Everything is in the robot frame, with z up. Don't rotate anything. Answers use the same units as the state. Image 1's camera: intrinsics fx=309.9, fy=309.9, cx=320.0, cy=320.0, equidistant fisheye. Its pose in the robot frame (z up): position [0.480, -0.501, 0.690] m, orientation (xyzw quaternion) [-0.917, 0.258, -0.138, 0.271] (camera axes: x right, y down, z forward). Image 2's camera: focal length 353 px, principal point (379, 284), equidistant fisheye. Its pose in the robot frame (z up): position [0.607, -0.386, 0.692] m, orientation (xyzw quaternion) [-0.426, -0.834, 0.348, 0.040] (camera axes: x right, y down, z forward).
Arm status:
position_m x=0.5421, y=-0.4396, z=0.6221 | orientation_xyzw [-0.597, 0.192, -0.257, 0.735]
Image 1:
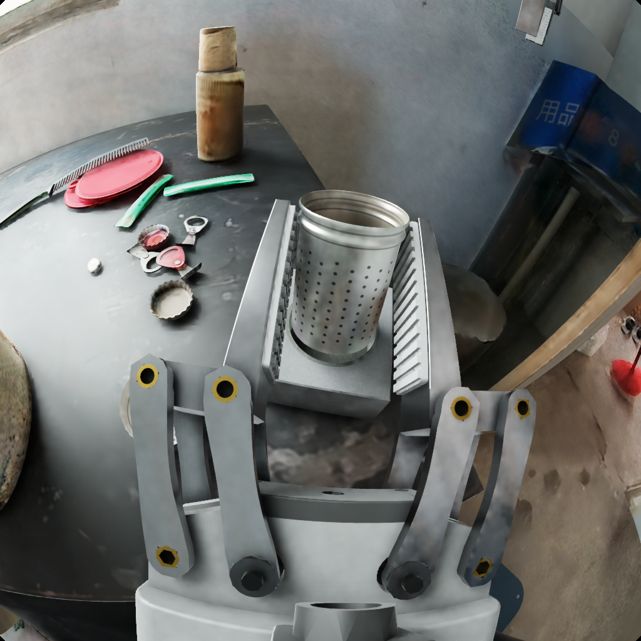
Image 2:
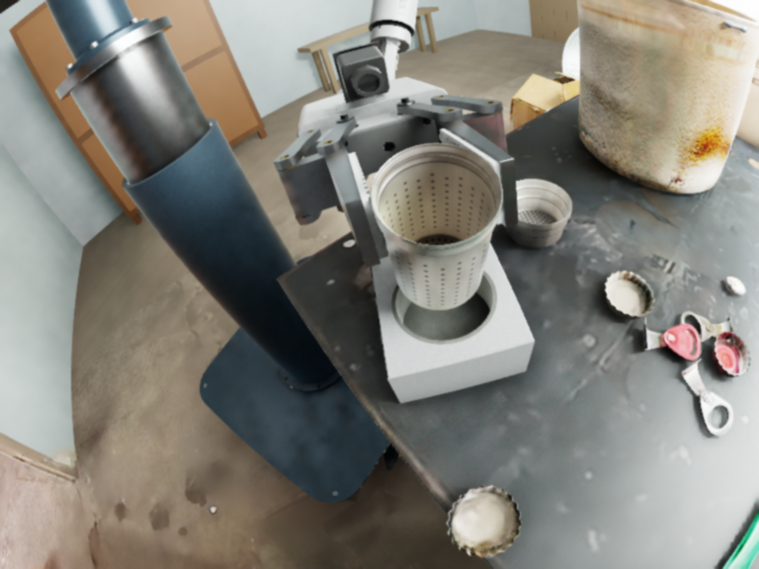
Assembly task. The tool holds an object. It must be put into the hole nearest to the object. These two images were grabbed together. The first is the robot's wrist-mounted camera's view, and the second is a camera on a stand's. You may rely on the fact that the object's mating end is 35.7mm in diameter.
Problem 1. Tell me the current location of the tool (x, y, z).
x=0.5421, y=-0.4396, z=0.6221
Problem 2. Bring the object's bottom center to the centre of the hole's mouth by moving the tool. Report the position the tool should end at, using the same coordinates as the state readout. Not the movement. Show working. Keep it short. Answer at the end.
Now at x=0.5421, y=-0.4396, z=0.6221
Move by x=0.0055, y=0.0053, z=-0.0083
x: 0.5421 + 0.0055 = 0.5476
y: -0.4396 + 0.0053 = -0.4343
z: 0.6221 - 0.0083 = 0.6138
Answer: x=0.5476, y=-0.4343, z=0.6138
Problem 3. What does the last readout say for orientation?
[-0.597, 0.192, -0.257, 0.735]
